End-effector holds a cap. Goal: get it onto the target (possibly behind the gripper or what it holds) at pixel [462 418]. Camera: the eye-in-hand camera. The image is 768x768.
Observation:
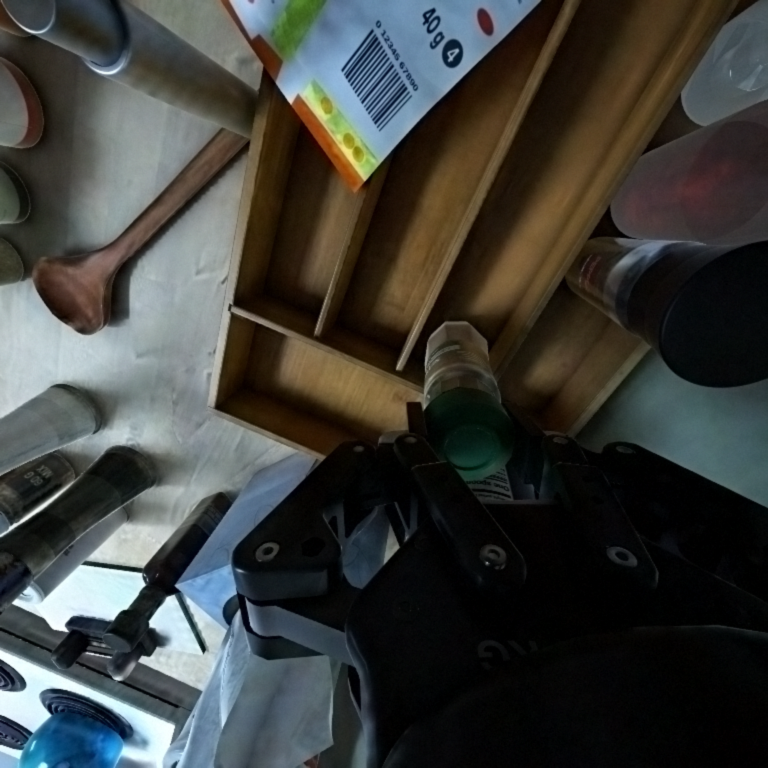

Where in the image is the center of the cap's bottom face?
(462, 425)
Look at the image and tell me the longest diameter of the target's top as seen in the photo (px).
72 px
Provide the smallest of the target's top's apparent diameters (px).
60 px
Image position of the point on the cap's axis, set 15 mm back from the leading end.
(468, 444)
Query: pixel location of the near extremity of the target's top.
(459, 386)
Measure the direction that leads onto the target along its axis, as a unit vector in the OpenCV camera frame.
[0.15, -0.43, 0.89]
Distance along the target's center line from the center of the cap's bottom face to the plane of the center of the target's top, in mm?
10.2 mm
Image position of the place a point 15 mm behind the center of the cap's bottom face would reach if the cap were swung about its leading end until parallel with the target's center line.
(464, 444)
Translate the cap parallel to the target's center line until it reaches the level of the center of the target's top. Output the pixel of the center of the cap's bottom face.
(461, 414)
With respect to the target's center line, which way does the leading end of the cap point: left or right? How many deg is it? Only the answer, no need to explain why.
Left, 7 degrees
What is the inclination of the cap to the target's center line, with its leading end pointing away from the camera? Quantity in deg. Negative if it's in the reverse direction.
-2
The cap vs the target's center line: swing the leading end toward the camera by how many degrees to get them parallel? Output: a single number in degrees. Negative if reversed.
-2
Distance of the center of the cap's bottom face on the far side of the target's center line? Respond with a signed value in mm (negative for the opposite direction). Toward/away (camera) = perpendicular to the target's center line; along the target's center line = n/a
-2.0
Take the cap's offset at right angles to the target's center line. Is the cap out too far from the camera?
No
